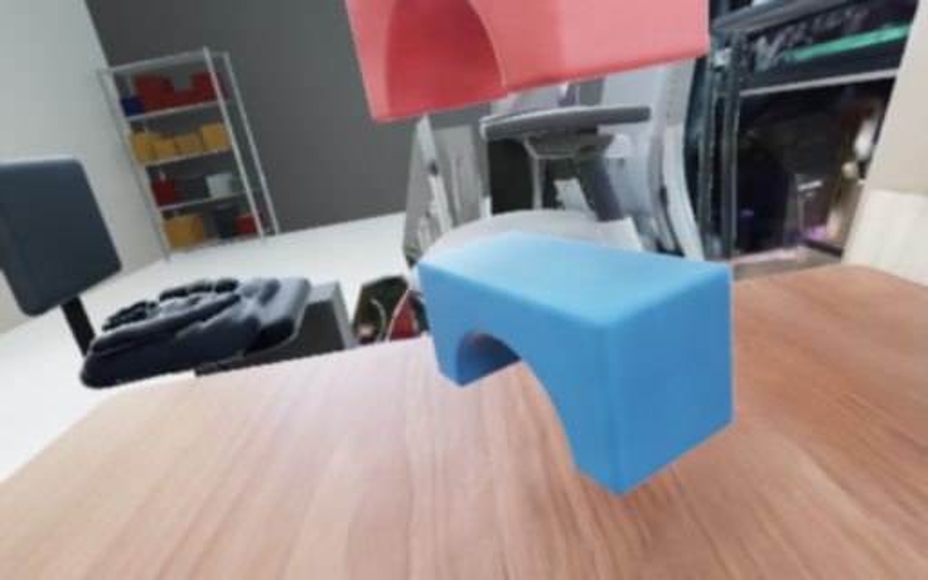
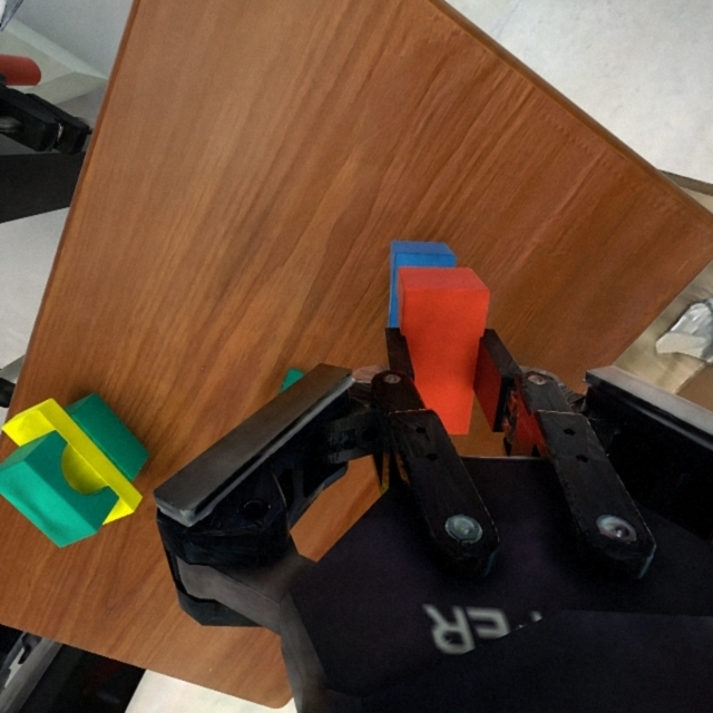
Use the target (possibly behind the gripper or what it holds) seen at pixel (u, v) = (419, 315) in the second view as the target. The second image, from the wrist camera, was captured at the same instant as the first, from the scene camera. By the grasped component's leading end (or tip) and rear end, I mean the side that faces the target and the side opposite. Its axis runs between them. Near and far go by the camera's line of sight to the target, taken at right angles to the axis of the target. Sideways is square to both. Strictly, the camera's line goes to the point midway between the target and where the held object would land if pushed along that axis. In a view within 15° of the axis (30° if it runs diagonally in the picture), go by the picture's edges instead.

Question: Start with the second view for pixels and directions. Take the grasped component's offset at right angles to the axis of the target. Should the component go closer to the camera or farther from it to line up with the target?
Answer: Farther

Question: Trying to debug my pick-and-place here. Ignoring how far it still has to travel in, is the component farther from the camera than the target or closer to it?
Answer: Closer
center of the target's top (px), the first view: x=543, y=261
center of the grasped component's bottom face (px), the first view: x=508, y=96
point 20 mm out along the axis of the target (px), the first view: x=529, y=157
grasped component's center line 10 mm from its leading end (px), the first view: x=499, y=35
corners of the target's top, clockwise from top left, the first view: x=412, y=260, x=513, y=229, x=735, y=262, x=600, y=323
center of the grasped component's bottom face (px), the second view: x=427, y=335
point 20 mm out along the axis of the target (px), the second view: x=425, y=331
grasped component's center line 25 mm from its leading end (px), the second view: x=436, y=362
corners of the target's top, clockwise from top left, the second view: x=395, y=253, x=457, y=255, x=441, y=370, x=386, y=368
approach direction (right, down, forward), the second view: [0.00, -0.44, 0.90]
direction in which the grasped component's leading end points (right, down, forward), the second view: [0.01, -0.44, 0.90]
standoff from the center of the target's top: 31.0 mm
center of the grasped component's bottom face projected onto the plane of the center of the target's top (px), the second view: x=418, y=310
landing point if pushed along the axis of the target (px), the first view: x=532, y=260
